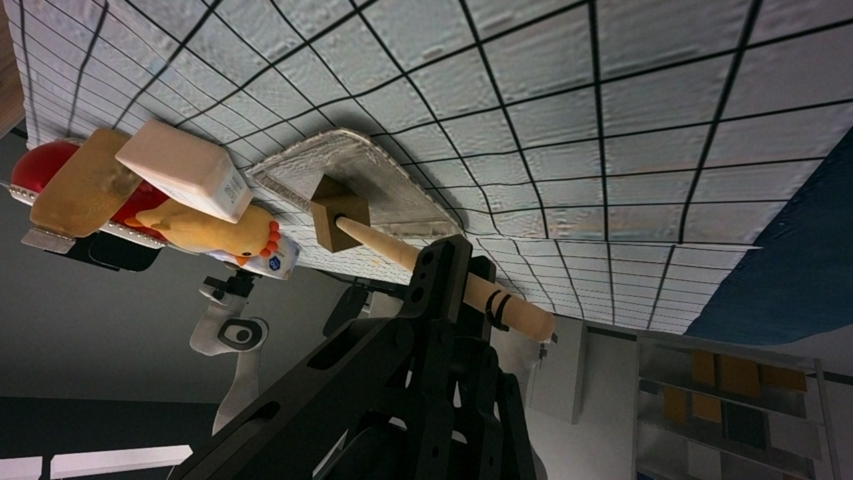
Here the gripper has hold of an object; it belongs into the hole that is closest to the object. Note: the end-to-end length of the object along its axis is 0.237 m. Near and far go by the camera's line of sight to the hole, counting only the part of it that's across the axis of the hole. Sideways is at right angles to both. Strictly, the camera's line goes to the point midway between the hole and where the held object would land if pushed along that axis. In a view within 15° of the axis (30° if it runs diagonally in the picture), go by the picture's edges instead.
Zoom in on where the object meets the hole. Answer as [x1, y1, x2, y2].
[300, 180, 400, 280]
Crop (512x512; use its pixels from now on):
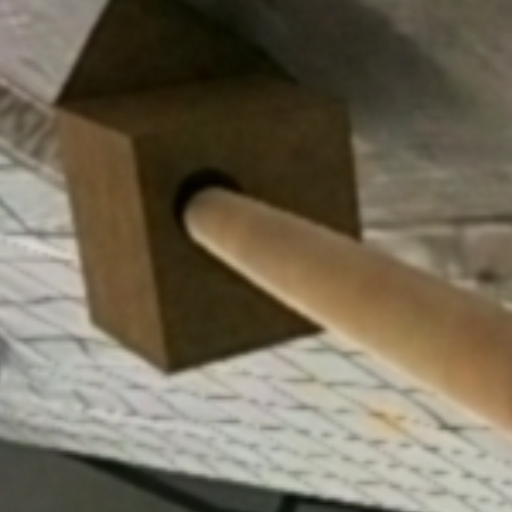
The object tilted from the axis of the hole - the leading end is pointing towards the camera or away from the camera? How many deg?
9 deg away
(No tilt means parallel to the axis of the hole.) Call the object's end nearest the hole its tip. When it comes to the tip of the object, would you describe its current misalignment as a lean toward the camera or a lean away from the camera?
Away
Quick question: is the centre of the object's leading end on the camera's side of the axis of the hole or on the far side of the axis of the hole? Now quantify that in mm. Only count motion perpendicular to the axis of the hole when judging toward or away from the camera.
0.1 mm to the camera's side
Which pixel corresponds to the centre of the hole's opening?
[209, 204]
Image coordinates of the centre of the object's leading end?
[214, 215]
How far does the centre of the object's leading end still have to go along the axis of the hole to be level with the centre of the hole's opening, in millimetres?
4.0 mm
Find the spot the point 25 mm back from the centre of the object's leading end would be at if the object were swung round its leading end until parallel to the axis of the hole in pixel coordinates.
[270, 241]
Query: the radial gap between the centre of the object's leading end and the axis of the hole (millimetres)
1.7
